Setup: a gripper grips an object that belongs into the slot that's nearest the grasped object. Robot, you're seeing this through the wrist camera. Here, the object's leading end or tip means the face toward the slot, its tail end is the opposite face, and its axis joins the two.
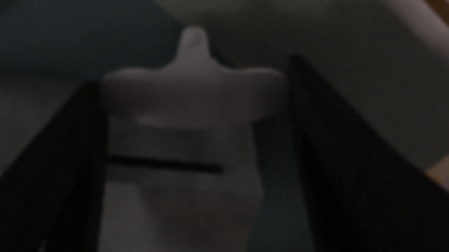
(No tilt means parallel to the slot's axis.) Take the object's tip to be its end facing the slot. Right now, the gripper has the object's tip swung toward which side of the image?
Right
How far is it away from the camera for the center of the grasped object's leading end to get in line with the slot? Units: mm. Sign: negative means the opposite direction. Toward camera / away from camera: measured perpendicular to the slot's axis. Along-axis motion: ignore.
5
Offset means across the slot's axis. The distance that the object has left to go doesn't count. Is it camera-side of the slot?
Yes.
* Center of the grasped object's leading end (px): (193, 126)
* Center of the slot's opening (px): (140, 162)
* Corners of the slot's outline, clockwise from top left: (55, 149), (223, 165), (223, 174), (51, 158)
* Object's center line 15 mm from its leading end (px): (193, 75)
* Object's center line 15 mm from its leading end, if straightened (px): (203, 76)
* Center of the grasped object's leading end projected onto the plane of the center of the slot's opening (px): (181, 185)
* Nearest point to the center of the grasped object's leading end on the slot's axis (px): (148, 104)
